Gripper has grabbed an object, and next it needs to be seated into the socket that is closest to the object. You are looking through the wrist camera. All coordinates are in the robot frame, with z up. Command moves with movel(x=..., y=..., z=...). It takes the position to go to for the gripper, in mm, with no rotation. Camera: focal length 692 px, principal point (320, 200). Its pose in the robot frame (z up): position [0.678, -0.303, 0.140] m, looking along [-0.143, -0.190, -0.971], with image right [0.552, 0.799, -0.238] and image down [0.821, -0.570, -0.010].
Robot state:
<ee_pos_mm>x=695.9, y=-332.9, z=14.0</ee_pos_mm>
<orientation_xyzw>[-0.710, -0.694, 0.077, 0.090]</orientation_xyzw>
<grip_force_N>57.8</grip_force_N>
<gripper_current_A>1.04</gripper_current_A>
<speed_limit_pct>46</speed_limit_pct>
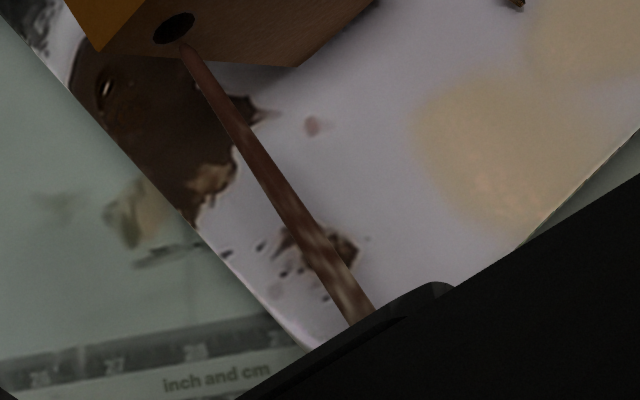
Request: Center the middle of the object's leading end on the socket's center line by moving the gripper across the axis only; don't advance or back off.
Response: movel(x=695.9, y=-331.1, z=19.7)
